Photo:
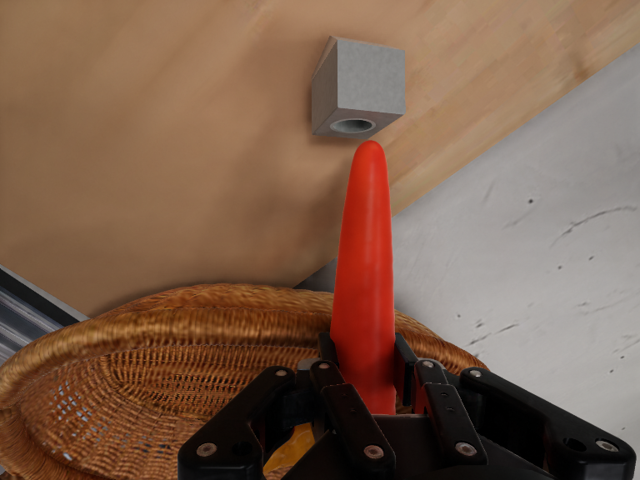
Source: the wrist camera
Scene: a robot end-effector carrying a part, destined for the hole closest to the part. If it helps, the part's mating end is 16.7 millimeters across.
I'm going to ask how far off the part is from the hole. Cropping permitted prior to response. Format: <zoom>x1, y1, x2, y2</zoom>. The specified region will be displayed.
<zoom>270, 100, 440, 270</zoom>
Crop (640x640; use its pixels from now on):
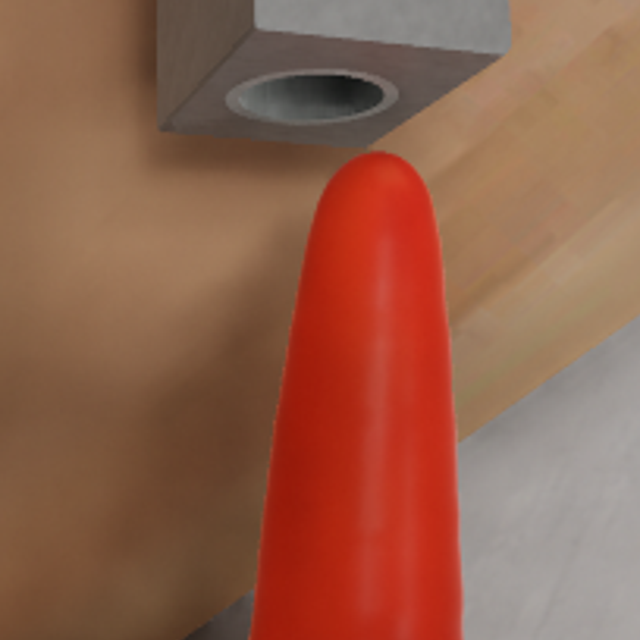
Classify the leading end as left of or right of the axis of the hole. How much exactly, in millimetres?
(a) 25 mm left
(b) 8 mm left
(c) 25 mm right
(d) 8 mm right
d
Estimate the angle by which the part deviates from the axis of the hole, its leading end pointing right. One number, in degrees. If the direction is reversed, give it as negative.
1
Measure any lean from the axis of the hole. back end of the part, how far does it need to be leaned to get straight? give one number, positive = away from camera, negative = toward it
-11°
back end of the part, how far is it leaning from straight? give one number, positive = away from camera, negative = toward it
+11°
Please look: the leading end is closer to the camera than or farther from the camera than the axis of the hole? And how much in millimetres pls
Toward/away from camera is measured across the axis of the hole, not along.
4 mm closer
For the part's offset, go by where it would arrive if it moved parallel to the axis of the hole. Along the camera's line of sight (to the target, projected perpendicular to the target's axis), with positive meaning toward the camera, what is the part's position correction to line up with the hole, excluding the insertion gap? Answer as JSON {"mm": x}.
{"mm": -4}
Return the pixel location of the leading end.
(376, 151)
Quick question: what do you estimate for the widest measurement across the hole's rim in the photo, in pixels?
145
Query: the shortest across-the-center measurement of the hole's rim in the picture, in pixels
46
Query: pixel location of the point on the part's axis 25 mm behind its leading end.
(372, 347)
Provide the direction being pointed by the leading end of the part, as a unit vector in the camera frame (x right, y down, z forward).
[-0.01, -0.98, -0.19]
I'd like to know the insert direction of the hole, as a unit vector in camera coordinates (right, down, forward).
[-0.01, -1.00, 0.00]
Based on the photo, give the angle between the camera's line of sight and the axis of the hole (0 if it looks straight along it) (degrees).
72
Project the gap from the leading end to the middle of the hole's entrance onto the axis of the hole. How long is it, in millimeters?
9 mm
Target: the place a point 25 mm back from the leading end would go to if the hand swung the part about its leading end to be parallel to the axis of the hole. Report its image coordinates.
(378, 345)
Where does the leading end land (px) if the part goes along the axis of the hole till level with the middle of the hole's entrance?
(376, 85)
